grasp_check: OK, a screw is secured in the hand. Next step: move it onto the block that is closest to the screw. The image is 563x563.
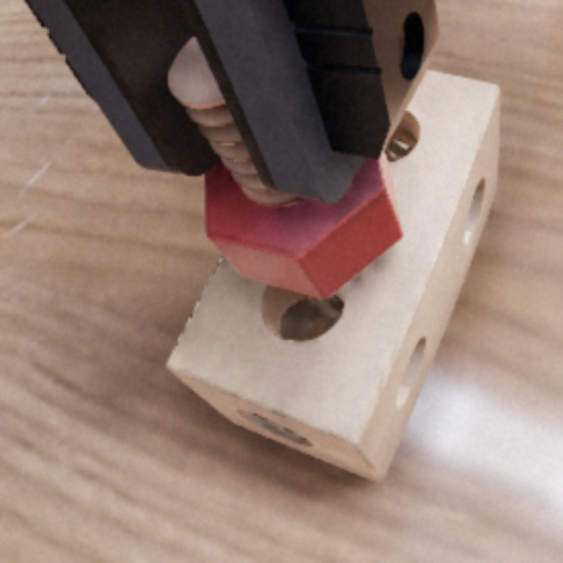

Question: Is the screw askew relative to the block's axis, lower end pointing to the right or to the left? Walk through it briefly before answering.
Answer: Lower end at (316, 219)
10 mm back along its center line: (292, 177)
If it were straight, that would be at (300, 177)
The difference has a component of 7.5 px to the left
At about 7.97 px/mm, that's 7.5 / 7.97 = 0.9 mm
Its top leans asin(0.9 / 10) = 5° that way, so its lower end points to the right
Final answer: Right

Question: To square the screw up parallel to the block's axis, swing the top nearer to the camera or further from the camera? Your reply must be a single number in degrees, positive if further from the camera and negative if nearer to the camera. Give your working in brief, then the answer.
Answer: Lower end at (316, 219)
10 mm back along its center line: (292, 177)
If it were straight, that would be at (300, 177)
The difference has a component of 2.3 px further from the camera
At about 6.22 px/mm, that's 2.3 / 6.22 = 0.4 mm
Its top leans asin(0.4 / 10) = 2° that way, so its lower end points nearer to the camera
Final answer: -2

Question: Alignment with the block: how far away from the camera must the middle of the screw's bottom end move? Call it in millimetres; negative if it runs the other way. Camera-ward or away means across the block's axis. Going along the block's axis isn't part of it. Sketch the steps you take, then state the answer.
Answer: Lower end at (316, 219), block at (345, 211)
Gap along the axis ≈ 2.9 mm
Pushed straight on, it lands at (320, 229)
Its miss has a component of 9.9 px nearer to the camera
Scale that way ≈ 5.85 px/mm
Offset = 9.9 / 5.85 = 1.7 mm
Final answer: +1.7

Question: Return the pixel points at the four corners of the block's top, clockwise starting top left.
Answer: (332, 49), (502, 83), (357, 446), (161, 366)

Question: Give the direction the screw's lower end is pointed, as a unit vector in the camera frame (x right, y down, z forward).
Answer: [0.36, 0.36, 0.86]

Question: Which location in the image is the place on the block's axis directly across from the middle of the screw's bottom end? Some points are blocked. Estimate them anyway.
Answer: (341, 200)
